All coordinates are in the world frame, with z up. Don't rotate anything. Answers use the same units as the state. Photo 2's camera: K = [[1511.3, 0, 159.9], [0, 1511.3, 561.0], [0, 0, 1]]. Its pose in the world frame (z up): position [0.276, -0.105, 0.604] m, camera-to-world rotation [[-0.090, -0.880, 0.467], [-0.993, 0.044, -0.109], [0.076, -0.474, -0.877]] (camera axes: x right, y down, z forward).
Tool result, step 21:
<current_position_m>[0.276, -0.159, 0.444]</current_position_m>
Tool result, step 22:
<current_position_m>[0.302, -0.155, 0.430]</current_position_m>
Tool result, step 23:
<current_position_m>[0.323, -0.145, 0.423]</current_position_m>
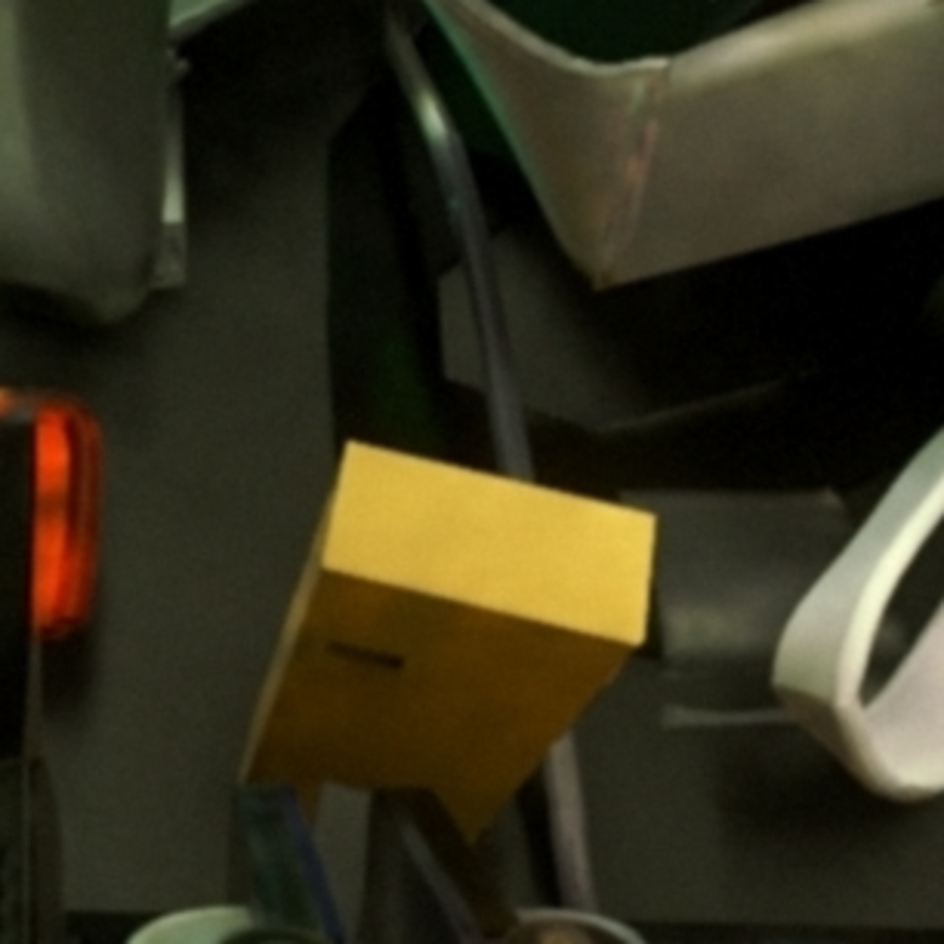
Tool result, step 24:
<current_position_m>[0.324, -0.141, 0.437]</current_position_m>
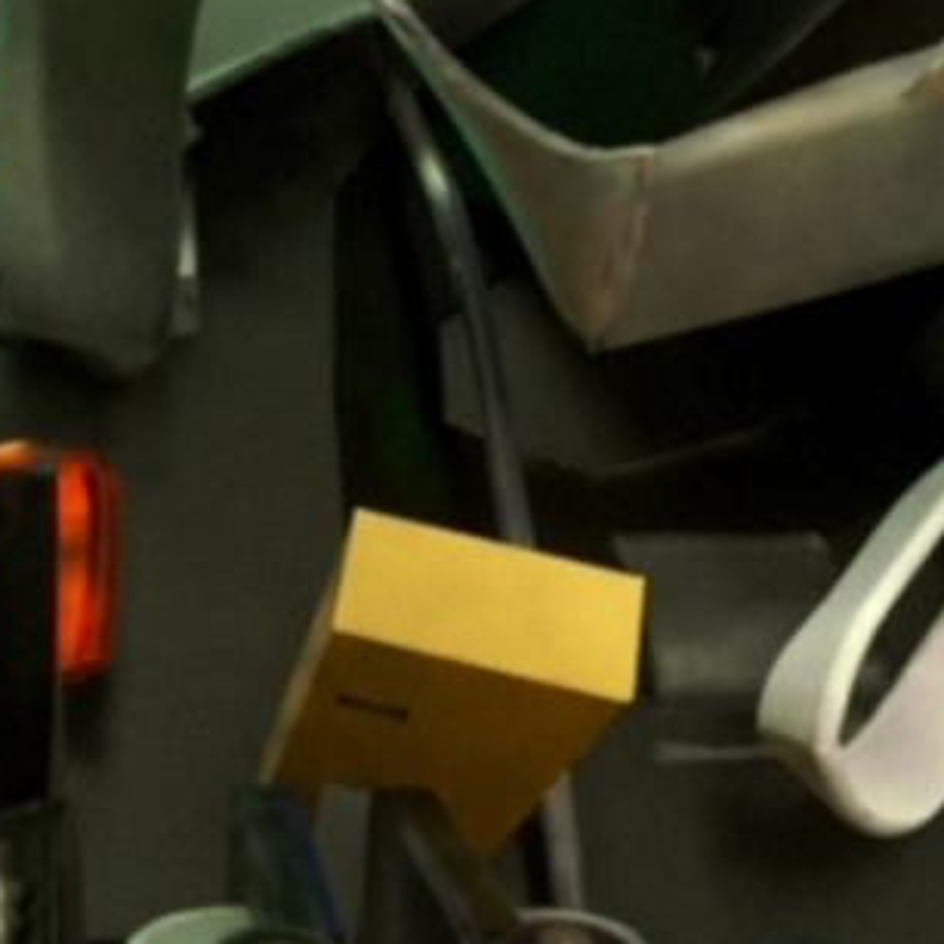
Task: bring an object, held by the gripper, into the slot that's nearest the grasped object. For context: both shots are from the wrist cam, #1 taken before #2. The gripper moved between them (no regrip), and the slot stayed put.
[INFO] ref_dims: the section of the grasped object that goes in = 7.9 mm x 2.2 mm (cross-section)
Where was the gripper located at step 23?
[0.323, -0.145, 0.423]
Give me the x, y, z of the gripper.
[0.324, -0.141, 0.437]
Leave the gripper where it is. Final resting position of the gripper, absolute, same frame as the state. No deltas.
[0.324, -0.141, 0.437]
